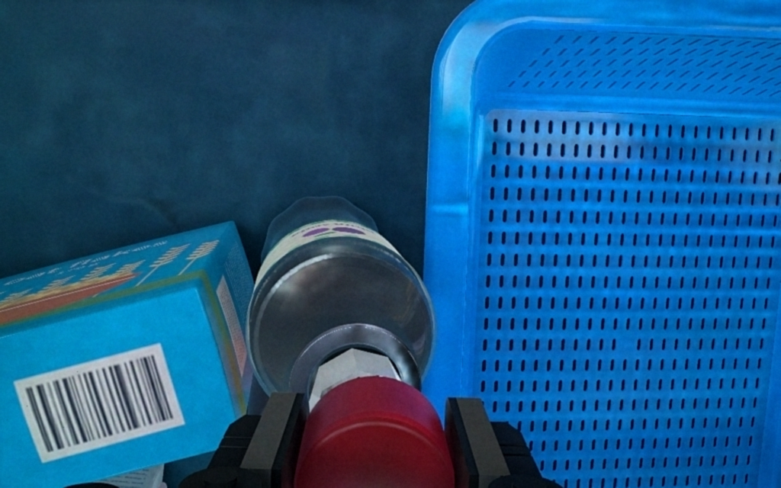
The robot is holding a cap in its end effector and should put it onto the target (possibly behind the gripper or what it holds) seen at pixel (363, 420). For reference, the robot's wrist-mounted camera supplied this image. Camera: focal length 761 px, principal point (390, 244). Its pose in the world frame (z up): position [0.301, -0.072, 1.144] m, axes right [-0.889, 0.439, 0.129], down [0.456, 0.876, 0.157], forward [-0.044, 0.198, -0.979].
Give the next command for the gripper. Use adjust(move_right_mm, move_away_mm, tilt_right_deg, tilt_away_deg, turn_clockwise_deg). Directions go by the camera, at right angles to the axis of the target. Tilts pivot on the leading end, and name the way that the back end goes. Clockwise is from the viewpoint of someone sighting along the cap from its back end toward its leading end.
adjust(-0.8, 1.8, 5, 1, 0)
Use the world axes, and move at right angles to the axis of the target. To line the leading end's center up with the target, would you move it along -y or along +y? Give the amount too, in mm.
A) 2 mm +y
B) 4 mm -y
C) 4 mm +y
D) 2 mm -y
A
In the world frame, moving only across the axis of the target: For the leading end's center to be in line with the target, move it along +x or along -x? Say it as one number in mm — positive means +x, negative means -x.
1
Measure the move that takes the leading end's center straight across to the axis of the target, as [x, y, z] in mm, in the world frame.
[1.2, 1.6, 0.0]
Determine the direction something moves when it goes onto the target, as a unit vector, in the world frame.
[0.00, 0.00, -1.00]
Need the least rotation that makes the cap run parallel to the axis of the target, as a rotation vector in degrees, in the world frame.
[-2, -5, 0]
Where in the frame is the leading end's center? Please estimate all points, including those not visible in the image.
(373, 444)
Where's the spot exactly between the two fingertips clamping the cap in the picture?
(374, 453)
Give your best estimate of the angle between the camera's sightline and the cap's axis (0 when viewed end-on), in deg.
24°
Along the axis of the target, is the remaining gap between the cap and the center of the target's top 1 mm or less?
no
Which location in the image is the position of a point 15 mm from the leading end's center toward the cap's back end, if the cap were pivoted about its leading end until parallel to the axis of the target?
(382, 477)
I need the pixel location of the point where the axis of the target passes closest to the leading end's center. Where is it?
(371, 453)
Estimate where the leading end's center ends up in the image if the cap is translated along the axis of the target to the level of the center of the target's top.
(365, 412)
